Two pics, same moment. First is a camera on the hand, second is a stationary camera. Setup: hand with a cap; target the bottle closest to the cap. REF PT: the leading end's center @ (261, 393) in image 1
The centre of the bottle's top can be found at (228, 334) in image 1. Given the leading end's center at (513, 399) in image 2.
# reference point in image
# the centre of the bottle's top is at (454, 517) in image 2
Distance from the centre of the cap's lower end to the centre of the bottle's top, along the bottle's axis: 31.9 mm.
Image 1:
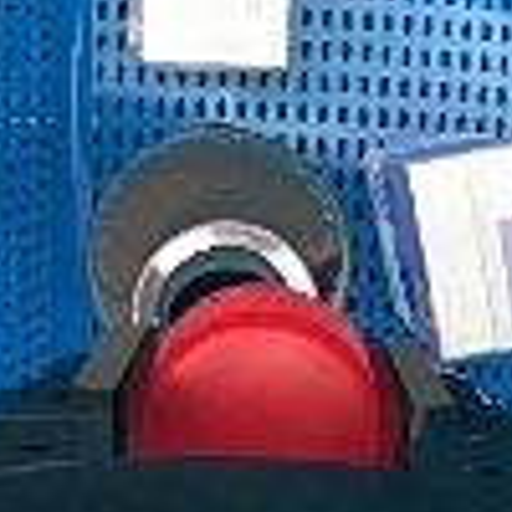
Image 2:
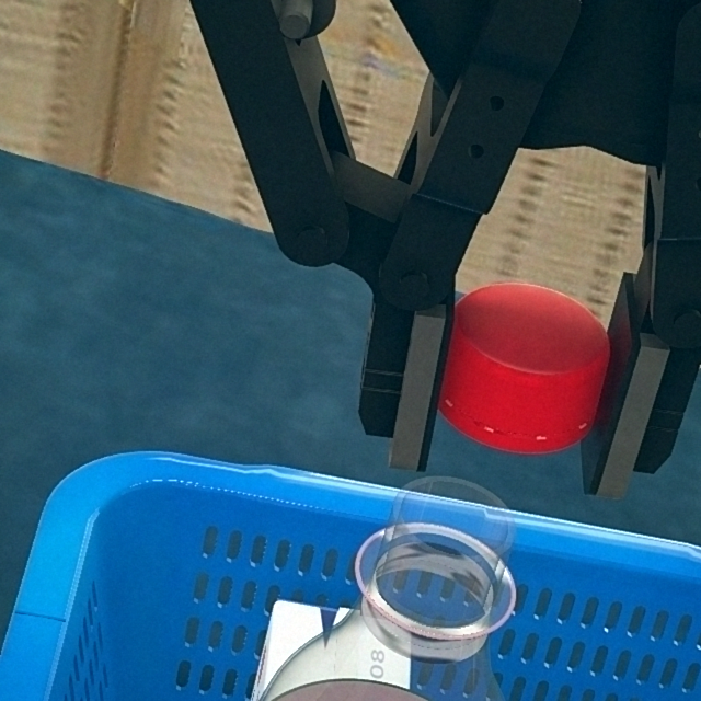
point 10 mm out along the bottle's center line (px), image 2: (466, 479)
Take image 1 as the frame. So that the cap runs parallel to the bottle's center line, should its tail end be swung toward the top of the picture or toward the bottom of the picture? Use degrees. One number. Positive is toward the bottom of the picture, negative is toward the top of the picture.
-1
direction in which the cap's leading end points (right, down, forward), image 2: [-0.14, 0.79, 0.60]
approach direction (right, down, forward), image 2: [-0.19, 0.79, 0.58]
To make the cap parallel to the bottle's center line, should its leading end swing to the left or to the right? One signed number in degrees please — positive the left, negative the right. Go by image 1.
3
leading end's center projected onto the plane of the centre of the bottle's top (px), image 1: (250, 343)
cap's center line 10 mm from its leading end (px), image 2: (523, 357)
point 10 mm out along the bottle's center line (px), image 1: (230, 347)
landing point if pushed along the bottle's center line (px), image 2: (473, 526)
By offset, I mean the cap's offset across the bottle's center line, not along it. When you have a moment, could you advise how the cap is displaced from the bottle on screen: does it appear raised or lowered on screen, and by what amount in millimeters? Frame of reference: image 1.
Lowered, 1.6 mm
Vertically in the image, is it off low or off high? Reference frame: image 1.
Low
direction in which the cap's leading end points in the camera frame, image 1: [0.07, -0.35, 0.94]
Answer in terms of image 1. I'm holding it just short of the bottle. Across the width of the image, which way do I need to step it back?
To the left.
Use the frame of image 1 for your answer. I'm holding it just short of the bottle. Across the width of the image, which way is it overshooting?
To the right.
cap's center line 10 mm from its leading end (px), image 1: (261, 415)
